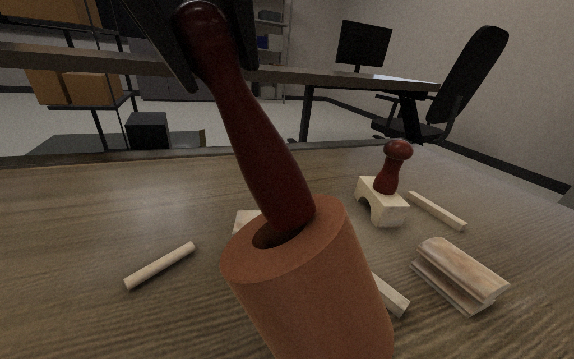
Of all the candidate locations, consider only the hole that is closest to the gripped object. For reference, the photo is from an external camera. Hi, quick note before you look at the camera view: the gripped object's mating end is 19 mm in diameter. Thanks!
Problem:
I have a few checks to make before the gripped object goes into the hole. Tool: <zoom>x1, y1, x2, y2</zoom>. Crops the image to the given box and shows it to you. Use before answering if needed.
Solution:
<zoom>140, 60, 410, 330</zoom>
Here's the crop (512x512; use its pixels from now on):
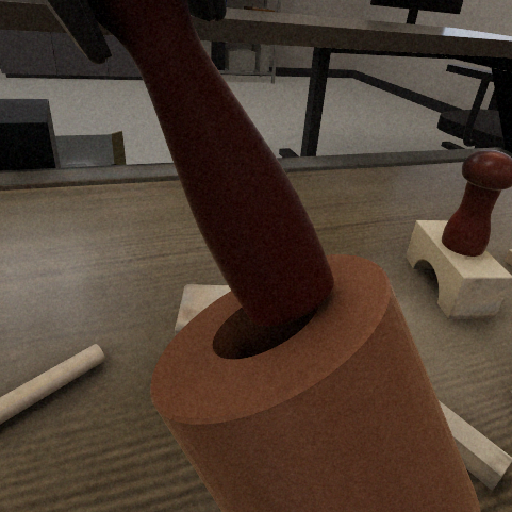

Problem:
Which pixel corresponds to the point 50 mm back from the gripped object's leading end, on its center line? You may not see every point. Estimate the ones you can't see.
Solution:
[165, 41]

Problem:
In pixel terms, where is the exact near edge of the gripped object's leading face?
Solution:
[304, 318]

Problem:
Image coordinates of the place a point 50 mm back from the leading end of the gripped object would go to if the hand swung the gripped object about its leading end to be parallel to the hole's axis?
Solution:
[166, 40]

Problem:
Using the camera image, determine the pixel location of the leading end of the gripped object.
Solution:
[292, 299]

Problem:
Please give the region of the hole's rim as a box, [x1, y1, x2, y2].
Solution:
[212, 285, 320, 359]

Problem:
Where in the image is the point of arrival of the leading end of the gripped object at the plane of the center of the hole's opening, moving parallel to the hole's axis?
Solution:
[295, 305]

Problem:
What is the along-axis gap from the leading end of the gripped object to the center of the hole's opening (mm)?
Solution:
1.4 mm

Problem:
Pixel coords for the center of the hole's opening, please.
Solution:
[265, 318]

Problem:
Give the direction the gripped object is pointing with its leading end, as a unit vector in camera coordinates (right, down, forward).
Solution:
[0.42, 0.87, 0.25]

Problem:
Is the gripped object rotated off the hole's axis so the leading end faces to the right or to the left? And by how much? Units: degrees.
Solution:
0°

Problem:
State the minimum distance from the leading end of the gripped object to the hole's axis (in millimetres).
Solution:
6.3 mm
